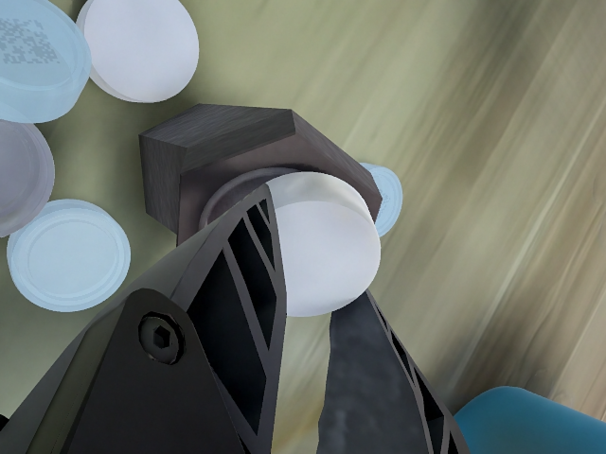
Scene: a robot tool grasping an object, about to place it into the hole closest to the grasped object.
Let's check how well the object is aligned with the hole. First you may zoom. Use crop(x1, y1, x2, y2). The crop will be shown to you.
crop(120, 20, 420, 320)
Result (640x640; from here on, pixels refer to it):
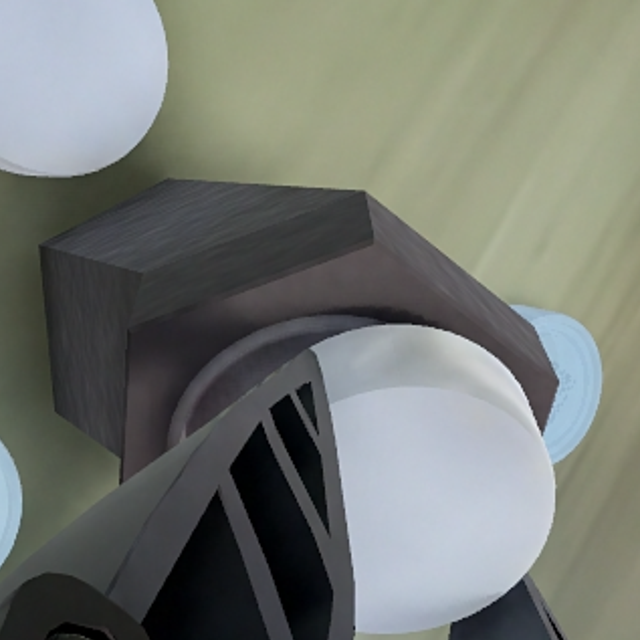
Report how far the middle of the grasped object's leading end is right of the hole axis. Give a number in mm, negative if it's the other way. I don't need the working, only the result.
6
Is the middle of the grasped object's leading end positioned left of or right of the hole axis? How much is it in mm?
right, 6 mm
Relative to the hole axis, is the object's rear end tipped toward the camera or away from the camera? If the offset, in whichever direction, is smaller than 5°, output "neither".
neither
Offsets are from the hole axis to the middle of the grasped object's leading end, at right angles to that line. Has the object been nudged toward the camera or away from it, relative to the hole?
Toward it
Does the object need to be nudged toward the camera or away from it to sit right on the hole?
Away from it
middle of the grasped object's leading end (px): (389,453)
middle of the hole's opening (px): (332,463)
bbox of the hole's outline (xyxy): [179, 327, 481, 577]
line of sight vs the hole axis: 34°
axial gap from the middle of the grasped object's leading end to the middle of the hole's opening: 5 mm
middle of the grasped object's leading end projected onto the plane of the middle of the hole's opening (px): (385,432)
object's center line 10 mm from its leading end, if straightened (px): (397,508)
